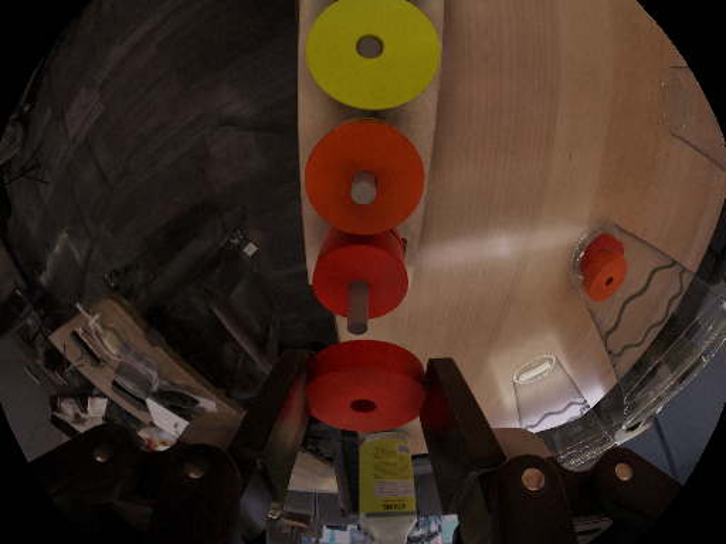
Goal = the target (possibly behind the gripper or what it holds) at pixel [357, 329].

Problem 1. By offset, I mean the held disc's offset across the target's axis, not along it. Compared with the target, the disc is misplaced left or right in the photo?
Right
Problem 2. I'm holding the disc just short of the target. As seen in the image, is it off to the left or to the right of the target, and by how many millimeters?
To the right, 3 mm
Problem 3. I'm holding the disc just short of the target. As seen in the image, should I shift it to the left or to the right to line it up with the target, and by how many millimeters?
To the left, 3 mm
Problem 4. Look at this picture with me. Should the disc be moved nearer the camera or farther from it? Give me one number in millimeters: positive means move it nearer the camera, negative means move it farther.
+9 mm
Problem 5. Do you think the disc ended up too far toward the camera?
No
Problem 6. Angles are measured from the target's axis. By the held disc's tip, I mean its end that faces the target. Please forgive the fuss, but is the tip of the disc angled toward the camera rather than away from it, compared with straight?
No
